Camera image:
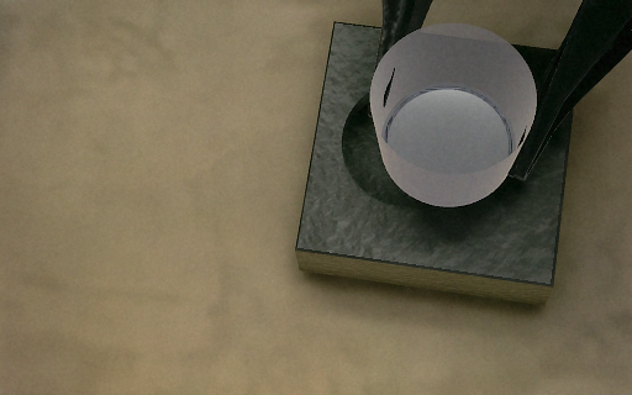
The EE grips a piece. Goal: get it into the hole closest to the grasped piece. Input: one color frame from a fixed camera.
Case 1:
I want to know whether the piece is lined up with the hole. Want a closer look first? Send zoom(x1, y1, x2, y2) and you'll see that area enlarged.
zoom(250, 10, 590, 350)
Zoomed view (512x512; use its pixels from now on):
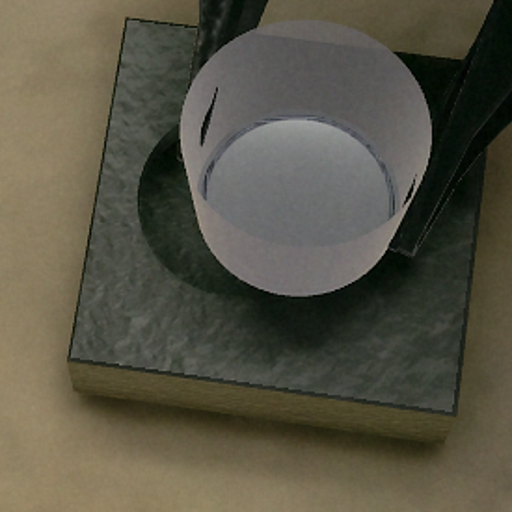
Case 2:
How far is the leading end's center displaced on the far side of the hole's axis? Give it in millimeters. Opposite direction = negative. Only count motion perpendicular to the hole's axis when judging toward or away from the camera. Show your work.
Leading end at [297, 203], hole at [239, 199]
Gap along the axis ≈ 18.8 mm
Pushed straight in, it lands at [294, 226]
Its miss has a component of 22.0 px to the near side
Scale that way ≈ 3.46 px/mm
Offset = 22.0 / 3.46 = 6.4 mm
Answer: -6.4
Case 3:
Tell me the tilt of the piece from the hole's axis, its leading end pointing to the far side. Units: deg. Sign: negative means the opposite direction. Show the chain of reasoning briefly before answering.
If it were straight, the piece would be seen about 20° from end-on
It's seen about 23° from end-on
Its top leans 23 - 20 = 3° to the far side, so its leading end points to the near side
Answer: -3
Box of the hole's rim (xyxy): [137, 104, 342, 297]
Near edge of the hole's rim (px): [230, 297]
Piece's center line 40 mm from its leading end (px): [304, 140]
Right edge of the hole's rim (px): [342, 208]
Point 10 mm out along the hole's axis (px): [240, 187]
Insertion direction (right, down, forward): [0.04, 0.30, 0.95]
